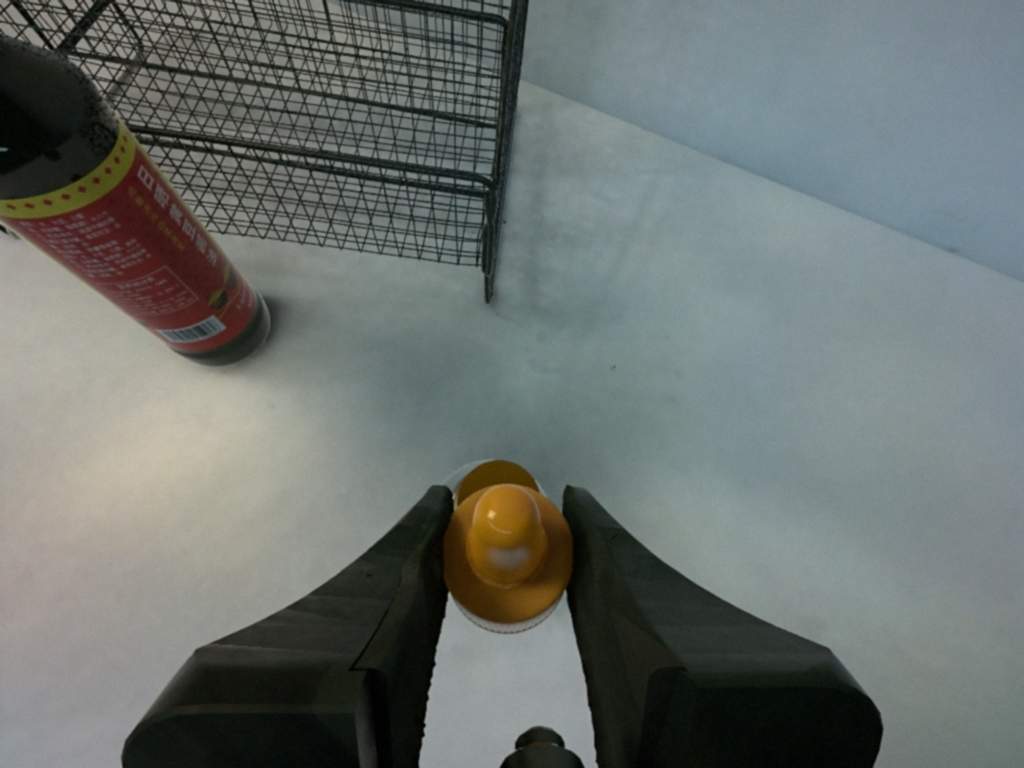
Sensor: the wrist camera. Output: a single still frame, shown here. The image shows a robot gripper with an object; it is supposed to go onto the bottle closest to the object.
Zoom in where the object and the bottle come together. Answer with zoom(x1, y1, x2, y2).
zoom(310, 328, 750, 768)
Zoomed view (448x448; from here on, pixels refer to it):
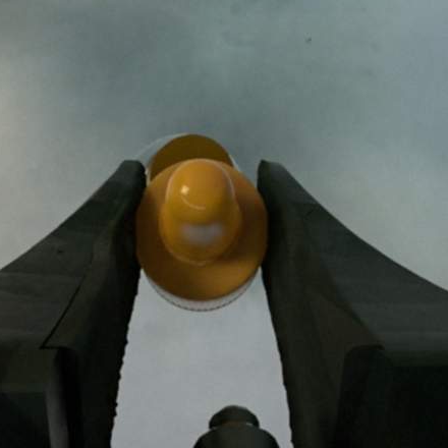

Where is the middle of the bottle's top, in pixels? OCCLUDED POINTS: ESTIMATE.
[192, 176]

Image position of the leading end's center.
[200, 241]

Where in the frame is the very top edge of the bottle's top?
[193, 133]

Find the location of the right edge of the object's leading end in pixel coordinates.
[262, 240]

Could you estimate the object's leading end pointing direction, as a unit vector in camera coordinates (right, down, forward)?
[-0.01, 0.55, 0.83]

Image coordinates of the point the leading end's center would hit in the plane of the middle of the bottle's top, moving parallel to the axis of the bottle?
[197, 242]

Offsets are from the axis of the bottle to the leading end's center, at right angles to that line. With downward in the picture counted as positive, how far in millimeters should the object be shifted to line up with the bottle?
-18 mm

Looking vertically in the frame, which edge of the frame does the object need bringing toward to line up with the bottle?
The top edge

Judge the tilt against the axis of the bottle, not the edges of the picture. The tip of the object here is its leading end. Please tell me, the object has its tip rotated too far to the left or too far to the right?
Too far to the right.

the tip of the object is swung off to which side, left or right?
right

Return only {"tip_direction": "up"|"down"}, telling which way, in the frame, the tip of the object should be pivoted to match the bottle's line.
{"tip_direction": "up"}

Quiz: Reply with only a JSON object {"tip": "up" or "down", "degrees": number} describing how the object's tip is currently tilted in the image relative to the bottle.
{"tip": "down", "degrees": 11}

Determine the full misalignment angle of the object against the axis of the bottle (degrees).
12
